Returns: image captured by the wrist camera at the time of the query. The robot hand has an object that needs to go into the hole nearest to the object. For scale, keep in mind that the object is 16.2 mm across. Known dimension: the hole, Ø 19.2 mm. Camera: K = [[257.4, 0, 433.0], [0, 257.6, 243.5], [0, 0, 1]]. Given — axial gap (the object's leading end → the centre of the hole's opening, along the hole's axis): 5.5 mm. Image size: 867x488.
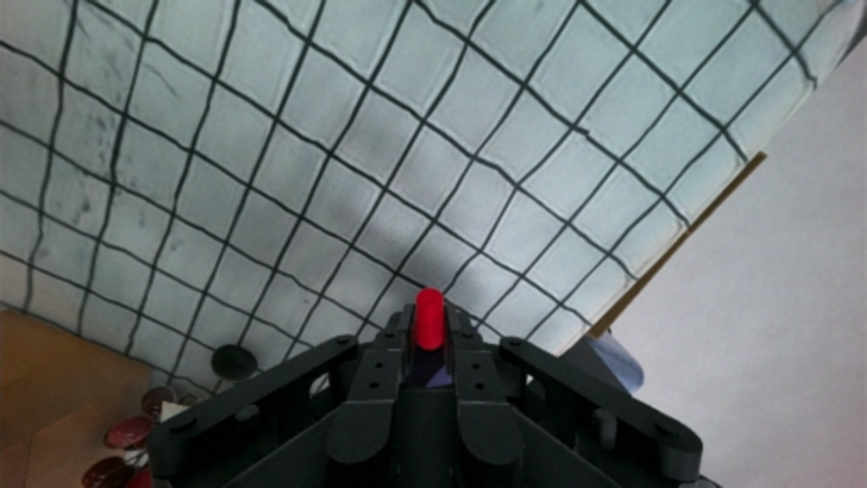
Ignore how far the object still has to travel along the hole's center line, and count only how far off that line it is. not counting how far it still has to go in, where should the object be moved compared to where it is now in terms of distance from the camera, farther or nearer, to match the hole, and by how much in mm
farther, 2.8 mm
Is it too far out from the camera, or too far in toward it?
Too far in toward the camera, 2.8 mm.
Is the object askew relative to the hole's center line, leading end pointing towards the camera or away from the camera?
Away
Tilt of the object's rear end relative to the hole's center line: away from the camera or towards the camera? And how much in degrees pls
16° towards
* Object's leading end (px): [430, 338]
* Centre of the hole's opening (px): [431, 342]
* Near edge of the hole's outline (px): [432, 353]
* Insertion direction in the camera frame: [0.03, 0.95, 0.32]
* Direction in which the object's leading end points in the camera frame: [0.00, 0.82, 0.57]
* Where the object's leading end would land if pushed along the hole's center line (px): [430, 345]
